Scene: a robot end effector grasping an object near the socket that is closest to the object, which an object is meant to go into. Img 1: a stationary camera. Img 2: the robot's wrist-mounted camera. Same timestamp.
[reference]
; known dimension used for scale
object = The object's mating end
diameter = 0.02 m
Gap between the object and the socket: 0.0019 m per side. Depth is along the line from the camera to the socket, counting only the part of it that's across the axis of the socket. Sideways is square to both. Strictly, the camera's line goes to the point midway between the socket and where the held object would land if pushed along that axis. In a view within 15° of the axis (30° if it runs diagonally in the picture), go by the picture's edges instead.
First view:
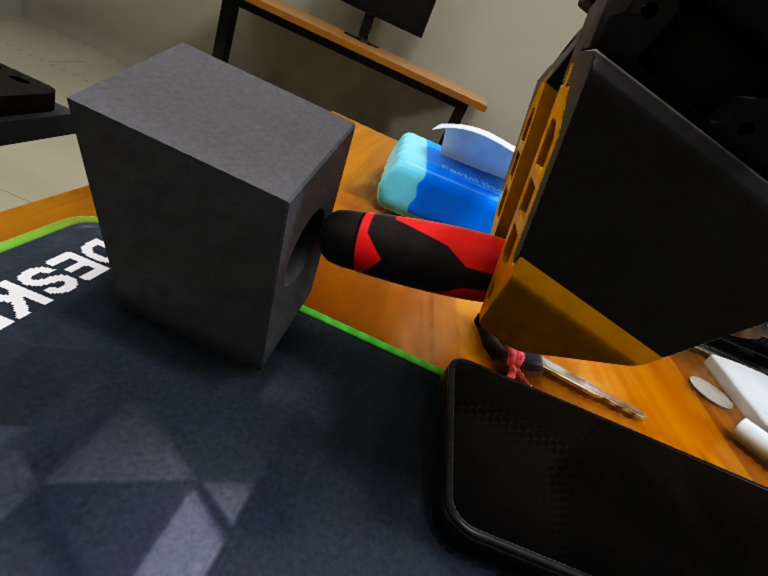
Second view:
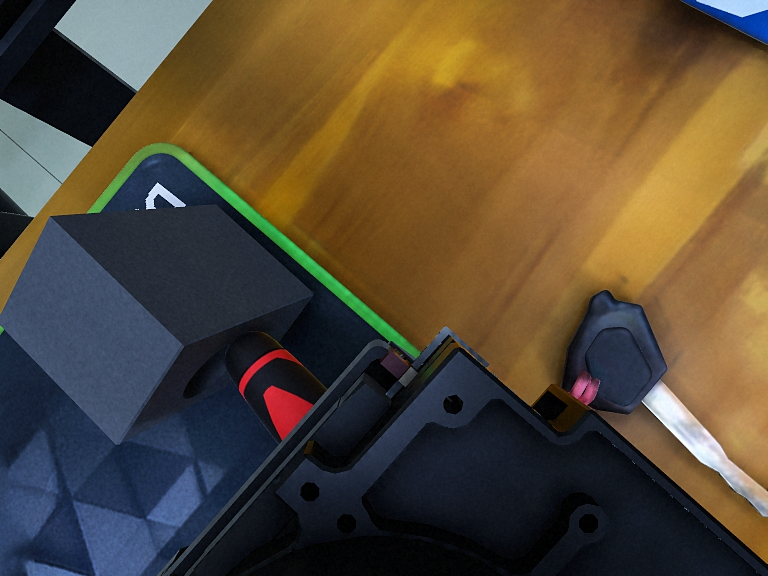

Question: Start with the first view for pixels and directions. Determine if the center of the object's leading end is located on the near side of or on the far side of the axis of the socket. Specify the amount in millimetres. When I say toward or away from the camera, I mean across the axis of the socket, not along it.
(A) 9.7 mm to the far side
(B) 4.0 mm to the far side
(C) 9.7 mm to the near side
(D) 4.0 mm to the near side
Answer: A

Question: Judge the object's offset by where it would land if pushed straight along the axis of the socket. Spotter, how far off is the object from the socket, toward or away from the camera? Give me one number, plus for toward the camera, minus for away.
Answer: -9.7 mm

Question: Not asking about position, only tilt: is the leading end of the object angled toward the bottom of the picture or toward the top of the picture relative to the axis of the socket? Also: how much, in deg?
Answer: 12° down

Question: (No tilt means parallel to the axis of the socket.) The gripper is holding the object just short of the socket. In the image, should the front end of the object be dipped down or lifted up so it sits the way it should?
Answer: up

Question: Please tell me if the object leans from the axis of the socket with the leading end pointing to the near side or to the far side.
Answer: Far side

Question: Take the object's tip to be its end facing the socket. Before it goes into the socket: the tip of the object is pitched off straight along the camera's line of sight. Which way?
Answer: Away from the lens
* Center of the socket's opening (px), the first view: [304, 247]
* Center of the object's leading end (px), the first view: [322, 233]
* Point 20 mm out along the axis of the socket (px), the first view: [369, 277]
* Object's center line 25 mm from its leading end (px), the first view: [402, 251]
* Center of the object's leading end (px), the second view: [239, 343]
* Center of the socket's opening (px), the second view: [214, 369]
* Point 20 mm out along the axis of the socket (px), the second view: [260, 414]
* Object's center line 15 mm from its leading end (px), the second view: [269, 377]
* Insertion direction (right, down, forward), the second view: [-0.74, -0.65, 0.16]
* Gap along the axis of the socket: 0.9 mm
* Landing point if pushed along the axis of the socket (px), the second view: [237, 341]
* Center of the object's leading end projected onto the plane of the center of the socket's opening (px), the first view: [319, 231]
